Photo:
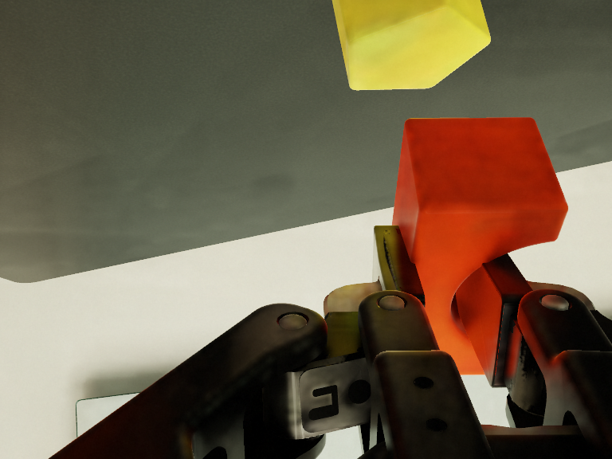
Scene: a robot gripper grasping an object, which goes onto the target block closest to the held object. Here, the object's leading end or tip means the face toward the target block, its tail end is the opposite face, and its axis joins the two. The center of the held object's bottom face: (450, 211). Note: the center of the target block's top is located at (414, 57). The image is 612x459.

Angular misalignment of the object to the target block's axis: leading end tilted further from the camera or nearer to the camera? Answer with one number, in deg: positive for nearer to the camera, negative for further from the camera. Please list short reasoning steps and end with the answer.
If it were straight, the object would be seen about 73° from end-on
It's seen about 46° from end-on
Its tail end leans 73 - 46 = 27° nearer to the camera, so its leading end points further from the camera
Answer: -27
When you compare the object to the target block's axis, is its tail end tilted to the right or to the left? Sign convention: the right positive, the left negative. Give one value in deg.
0
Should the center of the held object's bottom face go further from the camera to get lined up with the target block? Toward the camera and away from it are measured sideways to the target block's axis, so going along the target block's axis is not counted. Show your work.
Leading end at (450, 211), target block at (414, 57)
Gap along the axis ≈ 43.6 mm
Pushed straight on, it lands at (416, 62)
Its miss has a component of 5.9 px further from the camera
Scale that way ≈ 1.85 px/mm
Offset = 5.9 / 1.85 = 3.2 mm
Answer: No
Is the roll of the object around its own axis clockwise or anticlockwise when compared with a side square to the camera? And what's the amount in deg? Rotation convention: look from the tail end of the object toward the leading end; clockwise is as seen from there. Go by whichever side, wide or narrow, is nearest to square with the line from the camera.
17° clockwise
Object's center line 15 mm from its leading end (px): (459, 256)
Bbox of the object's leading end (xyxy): [383, 114, 535, 287]
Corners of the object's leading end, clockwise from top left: (404, 115), (535, 114), (485, 286), (383, 287)
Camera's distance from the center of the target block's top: 19.5 cm
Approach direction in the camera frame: [-0.15, -0.94, 0.30]
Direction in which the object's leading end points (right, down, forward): [-0.01, -0.72, 0.69]
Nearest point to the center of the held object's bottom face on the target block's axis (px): (448, 208)
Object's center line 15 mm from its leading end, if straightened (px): (462, 268)
